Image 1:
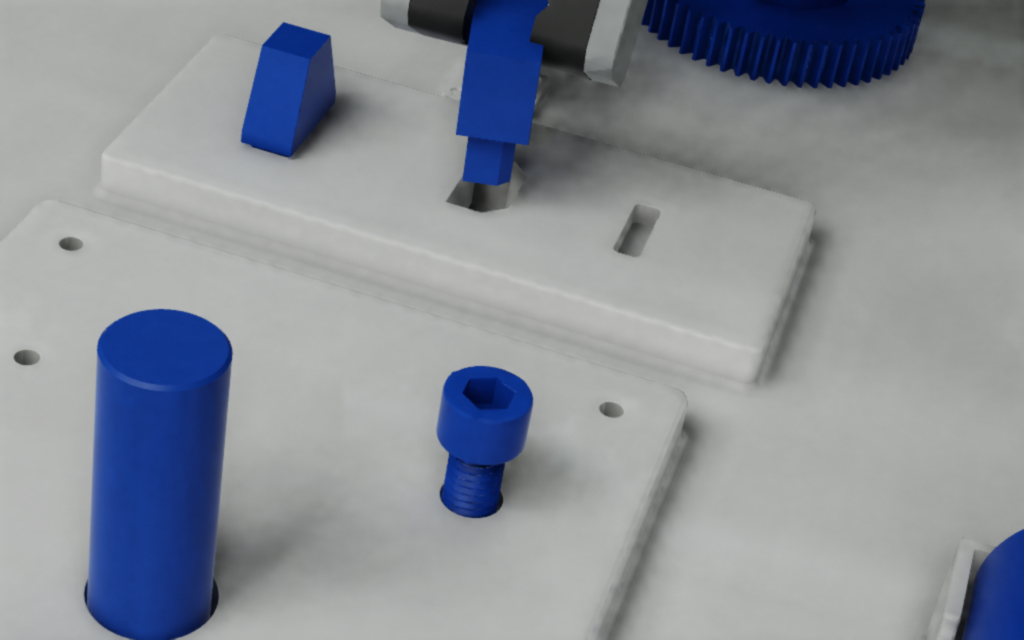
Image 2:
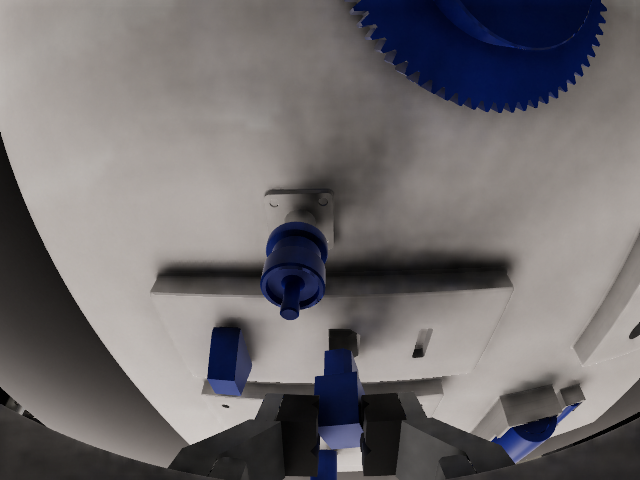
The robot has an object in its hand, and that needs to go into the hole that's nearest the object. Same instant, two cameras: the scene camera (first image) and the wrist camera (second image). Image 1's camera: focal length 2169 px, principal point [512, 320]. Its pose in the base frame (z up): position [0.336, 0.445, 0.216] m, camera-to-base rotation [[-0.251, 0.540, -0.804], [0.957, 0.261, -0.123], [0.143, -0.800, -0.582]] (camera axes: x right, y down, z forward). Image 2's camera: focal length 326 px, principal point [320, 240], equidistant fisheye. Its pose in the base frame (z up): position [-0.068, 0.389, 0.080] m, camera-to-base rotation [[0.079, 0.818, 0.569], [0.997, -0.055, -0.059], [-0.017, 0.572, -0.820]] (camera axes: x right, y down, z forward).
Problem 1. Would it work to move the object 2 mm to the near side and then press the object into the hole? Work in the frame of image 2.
Yes. It's already straight, so go ahead.
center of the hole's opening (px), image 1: [488, 182]
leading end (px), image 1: [489, 158]
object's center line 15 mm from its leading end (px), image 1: [500, 83]
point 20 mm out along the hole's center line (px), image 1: [504, 82]
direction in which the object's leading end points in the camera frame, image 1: [-0.13, 0.79, 0.60]
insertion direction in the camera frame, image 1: [-0.14, 0.80, 0.58]
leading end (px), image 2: [342, 362]
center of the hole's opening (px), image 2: [342, 346]
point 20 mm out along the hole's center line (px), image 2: [344, 398]
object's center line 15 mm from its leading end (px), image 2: [343, 403]
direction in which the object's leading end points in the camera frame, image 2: [0.03, -0.59, 0.81]
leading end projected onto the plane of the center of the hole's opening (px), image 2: [342, 348]
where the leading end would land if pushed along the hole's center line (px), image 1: [485, 186]
